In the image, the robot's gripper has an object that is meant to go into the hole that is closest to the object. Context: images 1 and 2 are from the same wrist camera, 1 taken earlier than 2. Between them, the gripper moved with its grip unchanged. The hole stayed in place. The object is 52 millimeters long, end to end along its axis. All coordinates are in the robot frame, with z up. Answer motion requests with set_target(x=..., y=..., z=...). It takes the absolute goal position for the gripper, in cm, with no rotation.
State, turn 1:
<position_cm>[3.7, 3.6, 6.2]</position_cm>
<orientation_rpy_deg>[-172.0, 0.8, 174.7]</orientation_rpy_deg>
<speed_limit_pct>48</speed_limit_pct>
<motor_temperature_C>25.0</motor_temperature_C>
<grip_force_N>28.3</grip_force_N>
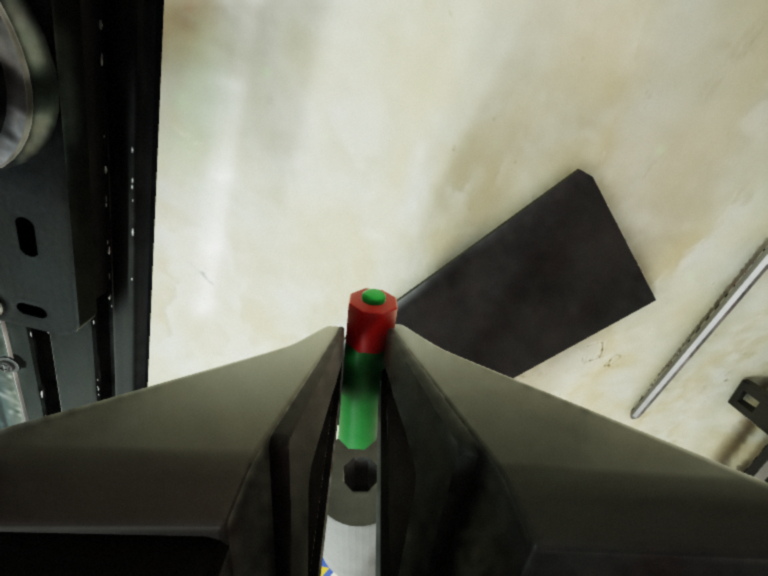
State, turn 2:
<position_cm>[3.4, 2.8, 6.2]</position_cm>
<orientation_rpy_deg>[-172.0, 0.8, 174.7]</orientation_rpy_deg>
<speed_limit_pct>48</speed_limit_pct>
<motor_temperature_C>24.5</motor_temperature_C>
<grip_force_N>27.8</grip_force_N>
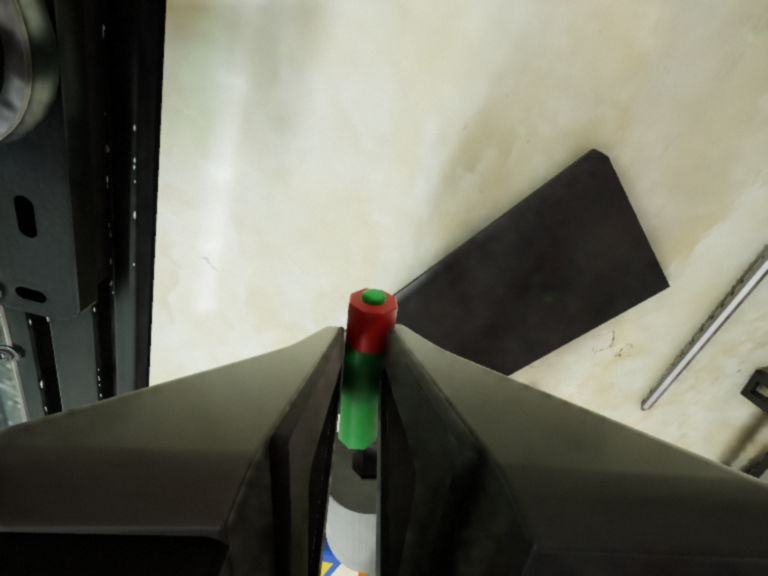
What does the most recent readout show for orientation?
[-172.0, 0.8, 174.7]
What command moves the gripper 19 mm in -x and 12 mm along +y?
set_target(x=1.5, y=4.0, z=6.2)
